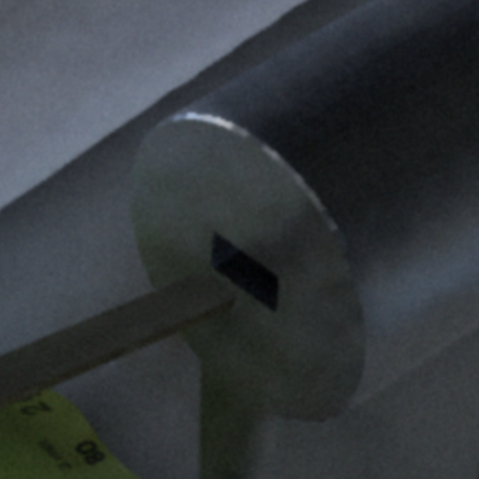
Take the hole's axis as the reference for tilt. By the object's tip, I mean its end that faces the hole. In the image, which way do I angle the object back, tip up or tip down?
Tip up
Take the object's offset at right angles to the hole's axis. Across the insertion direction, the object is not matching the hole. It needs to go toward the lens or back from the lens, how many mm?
Toward the lens, 3.0 mm.
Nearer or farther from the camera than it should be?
farther
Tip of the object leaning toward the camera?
No
